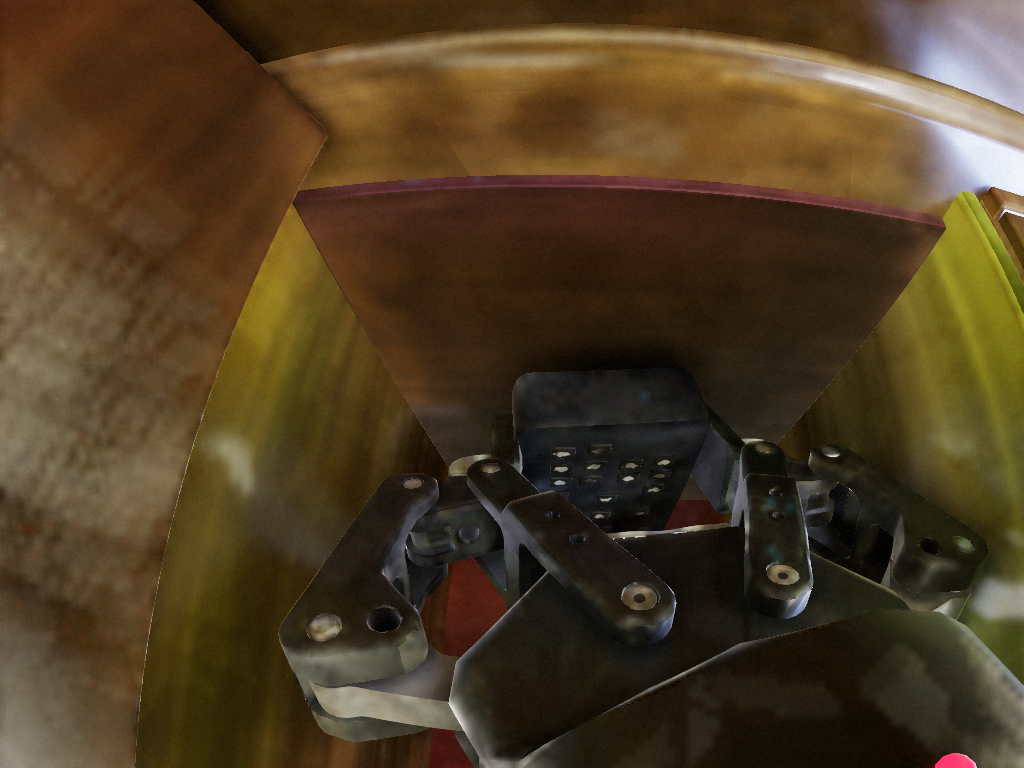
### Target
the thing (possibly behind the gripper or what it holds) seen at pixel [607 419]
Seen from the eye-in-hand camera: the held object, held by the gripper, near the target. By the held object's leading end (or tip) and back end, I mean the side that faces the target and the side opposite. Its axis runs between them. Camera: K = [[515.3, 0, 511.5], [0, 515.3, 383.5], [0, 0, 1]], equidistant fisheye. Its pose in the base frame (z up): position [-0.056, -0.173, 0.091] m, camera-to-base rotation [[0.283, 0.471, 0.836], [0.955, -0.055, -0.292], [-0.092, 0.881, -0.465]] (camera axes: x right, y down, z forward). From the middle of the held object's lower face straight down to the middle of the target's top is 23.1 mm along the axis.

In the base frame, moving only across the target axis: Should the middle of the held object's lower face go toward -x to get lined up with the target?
Yes
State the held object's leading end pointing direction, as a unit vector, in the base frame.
[0.22, -0.20, -0.96]
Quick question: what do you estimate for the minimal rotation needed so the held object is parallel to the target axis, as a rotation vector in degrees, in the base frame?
[11, 13, 0]
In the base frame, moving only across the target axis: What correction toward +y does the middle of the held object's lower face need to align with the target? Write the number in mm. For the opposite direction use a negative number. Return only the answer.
9.9
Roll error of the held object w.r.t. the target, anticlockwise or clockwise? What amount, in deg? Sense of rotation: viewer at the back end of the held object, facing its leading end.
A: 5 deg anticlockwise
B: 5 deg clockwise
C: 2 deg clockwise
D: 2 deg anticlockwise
B
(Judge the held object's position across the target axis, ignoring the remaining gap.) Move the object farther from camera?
No
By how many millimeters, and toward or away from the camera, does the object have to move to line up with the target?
11.9 mm toward the camera.
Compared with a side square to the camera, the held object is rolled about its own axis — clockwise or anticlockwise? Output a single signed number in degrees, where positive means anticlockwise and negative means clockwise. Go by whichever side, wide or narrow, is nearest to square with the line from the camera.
-10
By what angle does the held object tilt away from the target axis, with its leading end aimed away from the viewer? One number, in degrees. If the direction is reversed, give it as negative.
14
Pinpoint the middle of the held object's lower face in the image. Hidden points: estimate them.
[585, 482]
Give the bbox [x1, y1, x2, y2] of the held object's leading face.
[515, 363, 691, 553]
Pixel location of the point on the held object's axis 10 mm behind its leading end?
[588, 504]
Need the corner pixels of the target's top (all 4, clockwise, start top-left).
[288, 201], [950, 227], [722, 500], [462, 490]
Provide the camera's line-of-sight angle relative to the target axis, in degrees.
66 deg
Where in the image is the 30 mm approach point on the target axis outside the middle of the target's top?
[605, 491]
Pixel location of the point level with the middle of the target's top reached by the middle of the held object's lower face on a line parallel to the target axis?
[587, 430]
